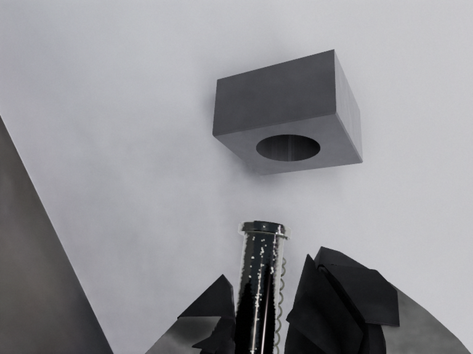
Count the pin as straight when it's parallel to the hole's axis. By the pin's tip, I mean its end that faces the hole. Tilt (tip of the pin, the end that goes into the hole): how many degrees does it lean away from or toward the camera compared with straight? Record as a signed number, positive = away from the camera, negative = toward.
-3°
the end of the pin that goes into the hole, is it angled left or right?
right
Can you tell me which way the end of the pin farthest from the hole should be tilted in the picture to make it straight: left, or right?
Right
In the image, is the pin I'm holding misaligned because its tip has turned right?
Yes
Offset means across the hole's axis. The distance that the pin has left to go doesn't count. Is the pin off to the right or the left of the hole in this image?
The left
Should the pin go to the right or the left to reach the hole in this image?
The right
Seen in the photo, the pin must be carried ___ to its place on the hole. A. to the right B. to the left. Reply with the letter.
A
